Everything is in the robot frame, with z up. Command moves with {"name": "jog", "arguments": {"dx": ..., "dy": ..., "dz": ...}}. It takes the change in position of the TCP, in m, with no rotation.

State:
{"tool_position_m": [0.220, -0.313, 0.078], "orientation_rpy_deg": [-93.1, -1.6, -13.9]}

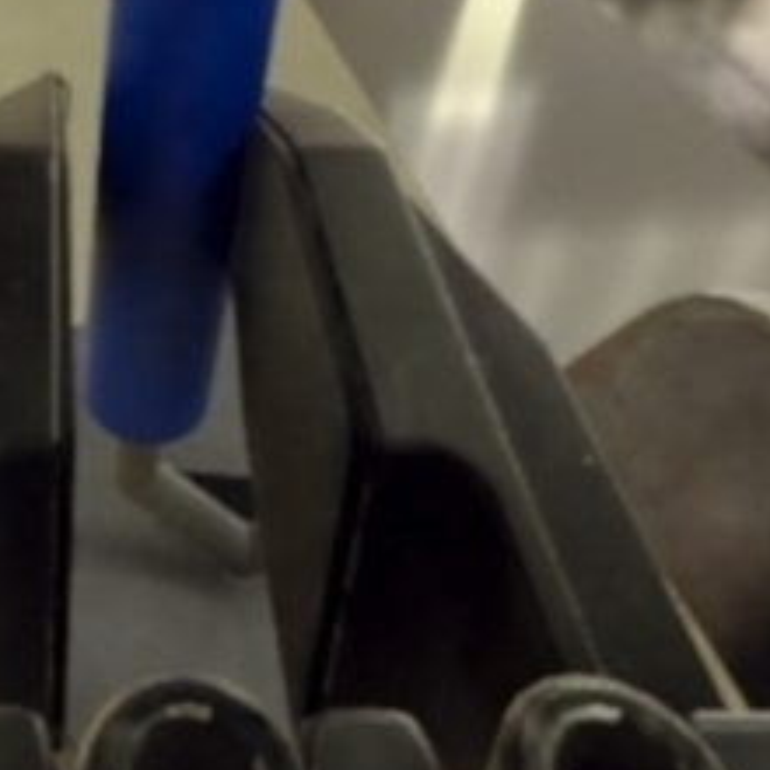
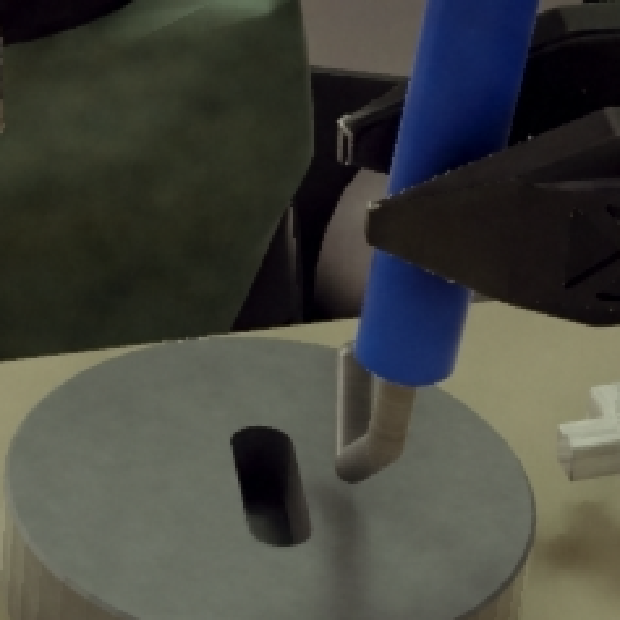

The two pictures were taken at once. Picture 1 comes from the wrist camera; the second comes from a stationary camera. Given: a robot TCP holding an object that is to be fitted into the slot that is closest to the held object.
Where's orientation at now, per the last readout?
[-93.1, -1.6, -13.9]
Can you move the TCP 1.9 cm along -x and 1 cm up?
{"name": "jog", "arguments": {"dx": -0.019, "dy": 0.000, "dz": 0.010}}
